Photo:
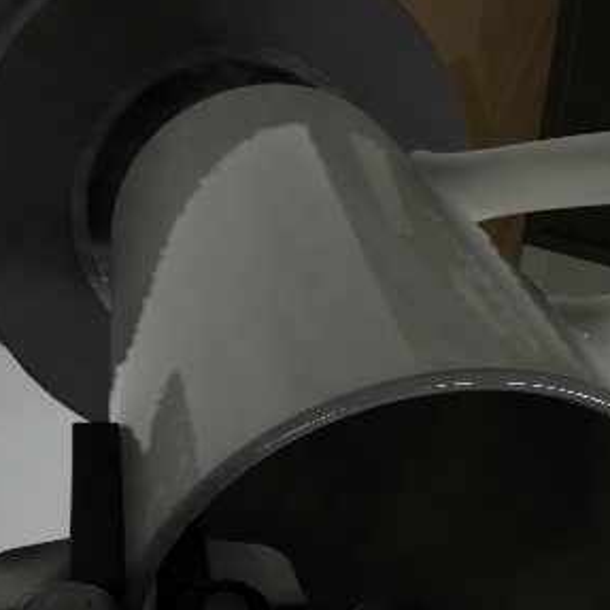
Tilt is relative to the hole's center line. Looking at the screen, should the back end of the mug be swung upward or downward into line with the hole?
upward
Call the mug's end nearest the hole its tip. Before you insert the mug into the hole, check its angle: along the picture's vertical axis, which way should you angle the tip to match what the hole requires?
Down
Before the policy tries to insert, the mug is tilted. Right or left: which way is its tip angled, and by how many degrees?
Right, 6 degrees
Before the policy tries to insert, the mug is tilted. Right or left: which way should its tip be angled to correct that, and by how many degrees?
Left, 6 degrees
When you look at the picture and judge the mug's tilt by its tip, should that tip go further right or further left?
The tip should go further left.
